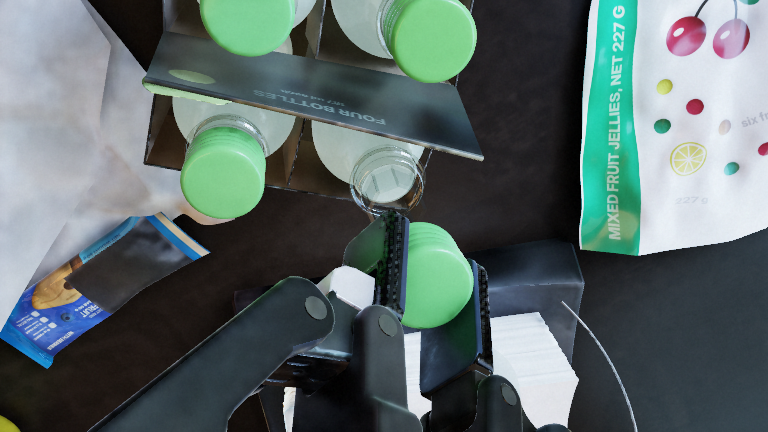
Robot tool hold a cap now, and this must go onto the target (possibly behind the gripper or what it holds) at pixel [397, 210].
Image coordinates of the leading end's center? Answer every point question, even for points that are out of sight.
[414, 260]

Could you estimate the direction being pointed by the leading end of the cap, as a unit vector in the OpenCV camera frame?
[-0.18, -0.38, 0.91]

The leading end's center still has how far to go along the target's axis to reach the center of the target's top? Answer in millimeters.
30.7 mm

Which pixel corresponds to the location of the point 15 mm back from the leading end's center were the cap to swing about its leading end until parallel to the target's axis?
[424, 291]

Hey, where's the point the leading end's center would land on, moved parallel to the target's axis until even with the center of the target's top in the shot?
[397, 209]

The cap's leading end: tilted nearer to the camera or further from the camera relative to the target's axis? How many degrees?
further, 6 deg

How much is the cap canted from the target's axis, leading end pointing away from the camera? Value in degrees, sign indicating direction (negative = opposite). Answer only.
6

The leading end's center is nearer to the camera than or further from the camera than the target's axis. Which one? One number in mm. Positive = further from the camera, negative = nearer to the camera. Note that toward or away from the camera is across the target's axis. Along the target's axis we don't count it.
-0.3

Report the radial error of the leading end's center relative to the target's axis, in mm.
0.4 mm
